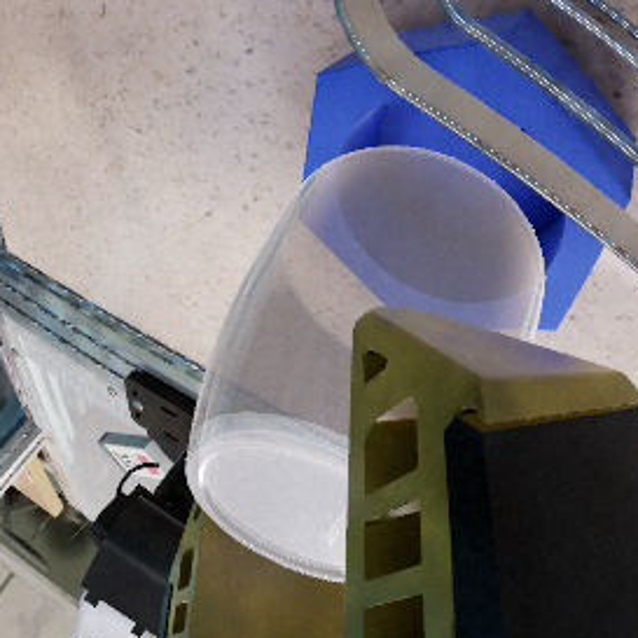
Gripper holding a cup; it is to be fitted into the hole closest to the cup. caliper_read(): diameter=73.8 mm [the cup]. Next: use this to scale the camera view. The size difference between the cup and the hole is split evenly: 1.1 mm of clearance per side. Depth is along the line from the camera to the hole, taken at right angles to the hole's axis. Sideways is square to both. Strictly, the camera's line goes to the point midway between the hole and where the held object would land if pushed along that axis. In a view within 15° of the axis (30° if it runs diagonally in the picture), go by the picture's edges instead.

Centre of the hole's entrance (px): (445, 206)
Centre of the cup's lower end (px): (408, 271)
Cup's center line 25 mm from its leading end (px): (383, 329)
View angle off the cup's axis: 37.3°
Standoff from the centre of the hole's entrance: 35.6 mm
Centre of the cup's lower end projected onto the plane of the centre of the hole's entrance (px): (447, 208)
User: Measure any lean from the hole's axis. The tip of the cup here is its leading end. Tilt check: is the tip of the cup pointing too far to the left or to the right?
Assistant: left
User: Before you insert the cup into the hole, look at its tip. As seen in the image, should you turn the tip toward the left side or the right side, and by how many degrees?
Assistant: The right side, 5.5 degrees
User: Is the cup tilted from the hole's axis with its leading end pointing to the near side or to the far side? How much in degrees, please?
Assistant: 4.7° to the far side
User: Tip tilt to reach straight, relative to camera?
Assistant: 4.7° toward the camera.
